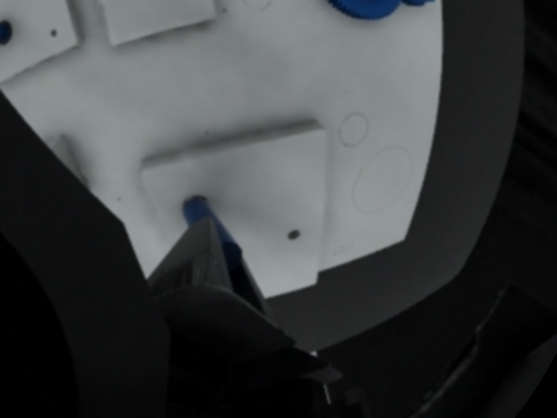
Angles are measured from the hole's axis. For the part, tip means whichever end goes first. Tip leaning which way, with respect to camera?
Away from the camera.
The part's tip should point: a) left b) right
b
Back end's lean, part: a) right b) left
a
